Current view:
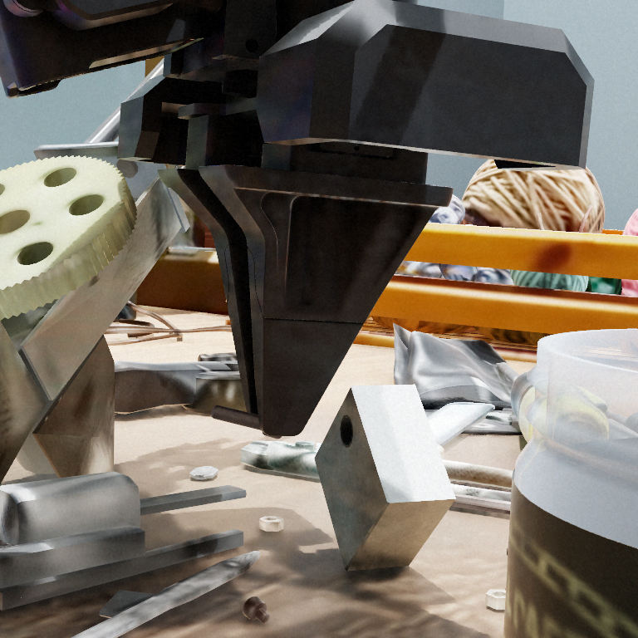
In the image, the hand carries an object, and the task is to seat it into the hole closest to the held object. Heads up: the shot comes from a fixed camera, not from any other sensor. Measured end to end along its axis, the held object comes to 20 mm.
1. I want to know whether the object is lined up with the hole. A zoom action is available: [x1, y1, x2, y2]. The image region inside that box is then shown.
[160, 340, 370, 550]
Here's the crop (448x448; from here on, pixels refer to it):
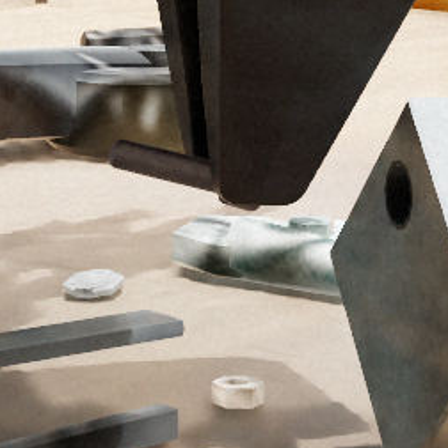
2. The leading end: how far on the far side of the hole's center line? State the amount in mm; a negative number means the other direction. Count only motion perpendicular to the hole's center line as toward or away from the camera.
-0.8
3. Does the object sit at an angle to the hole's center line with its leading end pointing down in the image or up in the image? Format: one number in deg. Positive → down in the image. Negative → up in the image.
+15
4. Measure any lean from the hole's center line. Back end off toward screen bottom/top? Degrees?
Toward screen top, 15°
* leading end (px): (260, 188)
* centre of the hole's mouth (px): (398, 195)
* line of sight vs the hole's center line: 67°
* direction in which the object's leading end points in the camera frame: [0.91, 0.25, 0.34]
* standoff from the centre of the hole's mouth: 19.6 mm
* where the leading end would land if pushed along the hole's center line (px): (400, 183)
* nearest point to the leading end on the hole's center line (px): (258, 200)
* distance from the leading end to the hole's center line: 1.8 mm
